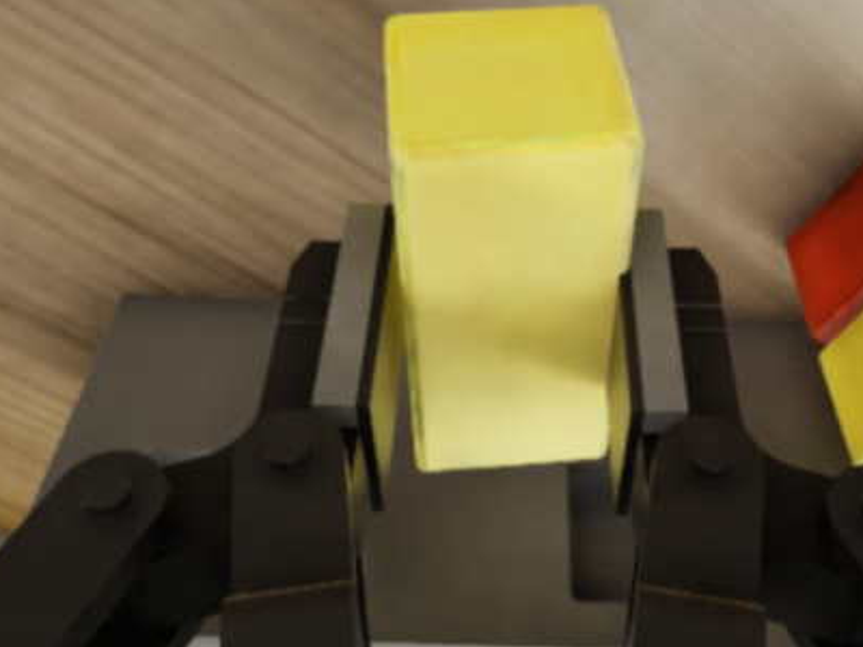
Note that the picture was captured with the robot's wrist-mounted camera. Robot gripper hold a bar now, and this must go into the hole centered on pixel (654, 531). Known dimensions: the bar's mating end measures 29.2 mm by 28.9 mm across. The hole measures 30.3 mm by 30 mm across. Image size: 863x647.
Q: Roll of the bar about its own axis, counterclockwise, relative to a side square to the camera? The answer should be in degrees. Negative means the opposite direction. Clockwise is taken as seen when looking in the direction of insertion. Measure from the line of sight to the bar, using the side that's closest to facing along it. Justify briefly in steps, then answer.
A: Across its leading end, its midline runs from [413, 403] to [593, 389]
Square to the camera, that would run from [413, 395] to [594, 397]
So it's rolled about 6° counterclockwise
Answer: 6

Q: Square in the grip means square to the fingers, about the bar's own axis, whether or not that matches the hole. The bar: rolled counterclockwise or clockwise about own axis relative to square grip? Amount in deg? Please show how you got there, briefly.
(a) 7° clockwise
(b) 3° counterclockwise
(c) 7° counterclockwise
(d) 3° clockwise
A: Across its leading end, its midline runs from [413, 403] to [593, 389]
Square in the fingers, that would run from [413, 395] to [594, 398]
So it's rolled about 7° counterclockwise
Answer: c

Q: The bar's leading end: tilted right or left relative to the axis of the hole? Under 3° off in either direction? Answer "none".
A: none

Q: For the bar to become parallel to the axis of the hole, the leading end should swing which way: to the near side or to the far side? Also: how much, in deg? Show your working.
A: If it were straight, the bar would be seen about 45° from end-on
It's seen about 40° from end-on
Its tail end leans 45 - 40 = 5° to the near side, so its leading end points to the far side
Answer: Near side, 5°

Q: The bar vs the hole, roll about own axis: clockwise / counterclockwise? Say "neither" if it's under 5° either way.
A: Counterclockwise

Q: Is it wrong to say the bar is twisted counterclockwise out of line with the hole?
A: No
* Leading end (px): [503, 396]
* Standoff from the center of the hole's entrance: 27.2 mm
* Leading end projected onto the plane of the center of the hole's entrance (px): [497, 504]
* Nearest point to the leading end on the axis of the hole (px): [677, 424]
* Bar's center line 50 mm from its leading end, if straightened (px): [519, 126]
